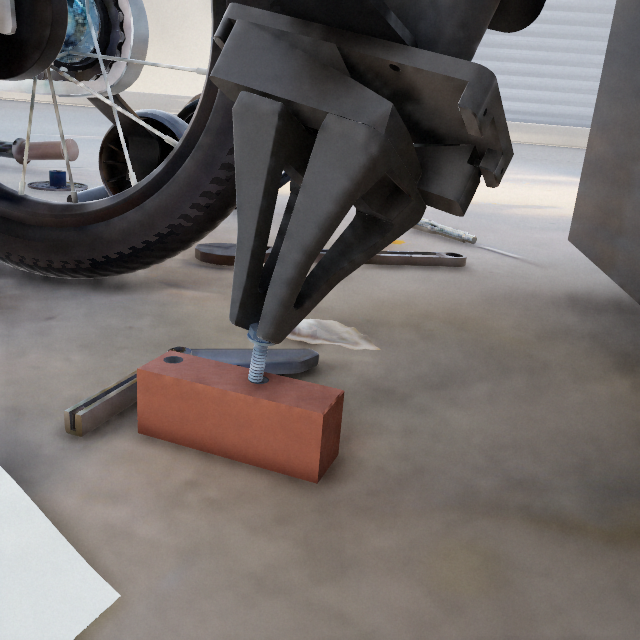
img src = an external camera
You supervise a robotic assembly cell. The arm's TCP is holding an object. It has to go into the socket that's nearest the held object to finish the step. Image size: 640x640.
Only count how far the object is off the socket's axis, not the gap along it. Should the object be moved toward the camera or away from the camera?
away from the camera
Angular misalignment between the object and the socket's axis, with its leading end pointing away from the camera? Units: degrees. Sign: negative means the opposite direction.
4.1
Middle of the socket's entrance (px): (258, 379)
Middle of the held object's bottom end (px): (255, 378)
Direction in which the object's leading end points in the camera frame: [-0.20, 0.91, 0.37]
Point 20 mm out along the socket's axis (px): (261, 331)
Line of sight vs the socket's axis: 65.8°
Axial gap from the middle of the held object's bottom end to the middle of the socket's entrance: 2 mm
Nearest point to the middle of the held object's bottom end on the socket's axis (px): (259, 374)
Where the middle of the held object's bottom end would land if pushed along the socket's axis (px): (255, 383)
